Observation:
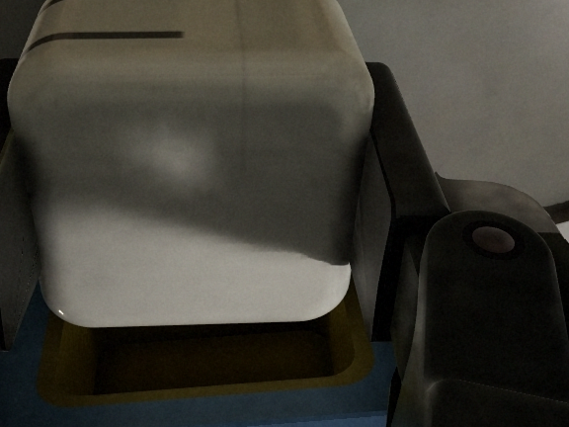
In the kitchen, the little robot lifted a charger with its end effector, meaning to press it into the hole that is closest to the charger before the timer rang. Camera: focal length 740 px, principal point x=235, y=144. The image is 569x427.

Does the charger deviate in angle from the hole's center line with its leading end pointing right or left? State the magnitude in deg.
4° left
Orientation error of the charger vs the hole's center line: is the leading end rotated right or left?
Left
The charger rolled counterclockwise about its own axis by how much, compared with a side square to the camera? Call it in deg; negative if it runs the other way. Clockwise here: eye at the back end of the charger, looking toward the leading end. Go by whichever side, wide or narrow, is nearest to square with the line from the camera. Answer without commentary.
0
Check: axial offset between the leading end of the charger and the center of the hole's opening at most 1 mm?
No
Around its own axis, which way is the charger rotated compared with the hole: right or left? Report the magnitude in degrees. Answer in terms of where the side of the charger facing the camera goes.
0°
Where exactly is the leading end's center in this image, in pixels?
x=196, y=270
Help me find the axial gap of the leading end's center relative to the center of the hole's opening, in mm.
9
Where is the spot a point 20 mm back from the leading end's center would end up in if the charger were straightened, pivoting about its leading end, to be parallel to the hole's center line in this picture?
x=185, y=175
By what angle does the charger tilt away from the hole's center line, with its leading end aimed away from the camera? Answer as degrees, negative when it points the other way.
-3
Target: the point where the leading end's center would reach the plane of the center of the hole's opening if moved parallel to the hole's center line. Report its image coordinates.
x=201, y=308
